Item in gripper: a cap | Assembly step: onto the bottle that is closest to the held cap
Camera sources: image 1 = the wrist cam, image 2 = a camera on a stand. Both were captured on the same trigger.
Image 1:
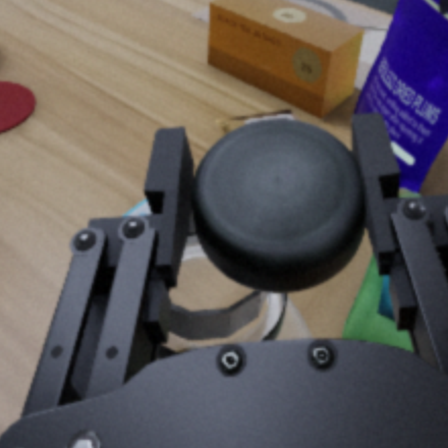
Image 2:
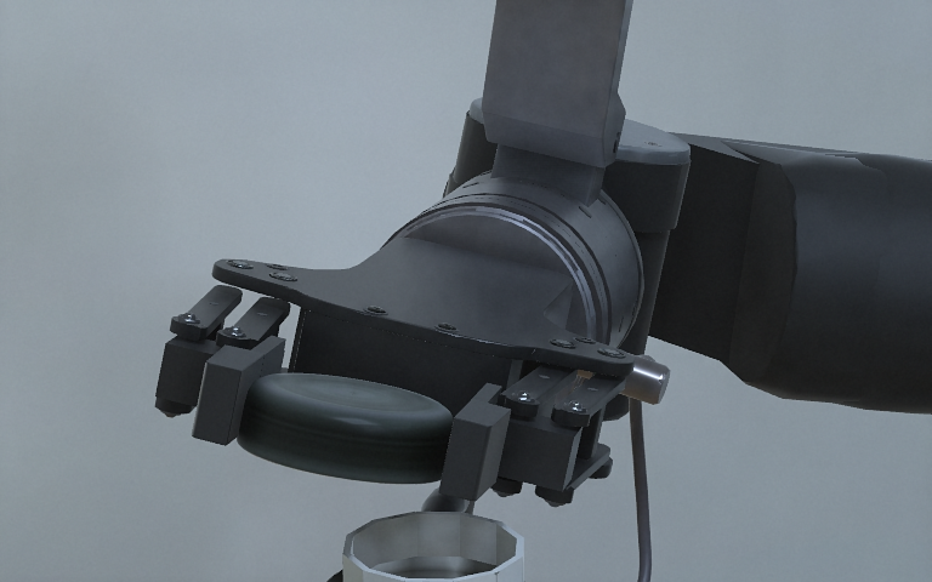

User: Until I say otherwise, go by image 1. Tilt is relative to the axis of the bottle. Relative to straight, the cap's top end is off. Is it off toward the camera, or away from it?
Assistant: toward
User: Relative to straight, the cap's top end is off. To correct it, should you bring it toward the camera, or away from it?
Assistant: away
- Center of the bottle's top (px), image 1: (203,255)
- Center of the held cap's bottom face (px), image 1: (279,210)
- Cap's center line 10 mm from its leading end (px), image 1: (278,186)
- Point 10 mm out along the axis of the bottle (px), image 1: (205,226)
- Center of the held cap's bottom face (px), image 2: (342,458)
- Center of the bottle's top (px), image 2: (433,545)
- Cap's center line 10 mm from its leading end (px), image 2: (350,407)
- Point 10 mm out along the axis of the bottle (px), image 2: (433,497)
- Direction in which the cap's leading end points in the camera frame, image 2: [-0.16, 0.98, 0.14]
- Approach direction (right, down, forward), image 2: [0.00, 0.95, 0.32]
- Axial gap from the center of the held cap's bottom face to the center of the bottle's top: 16.8 mm
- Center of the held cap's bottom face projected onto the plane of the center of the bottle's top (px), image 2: (343,538)
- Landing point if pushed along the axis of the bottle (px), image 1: (273,258)
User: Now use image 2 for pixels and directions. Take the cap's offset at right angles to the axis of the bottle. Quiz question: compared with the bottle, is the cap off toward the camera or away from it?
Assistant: Away from it
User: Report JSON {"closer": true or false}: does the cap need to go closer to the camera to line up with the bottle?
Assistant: {"closer": true}
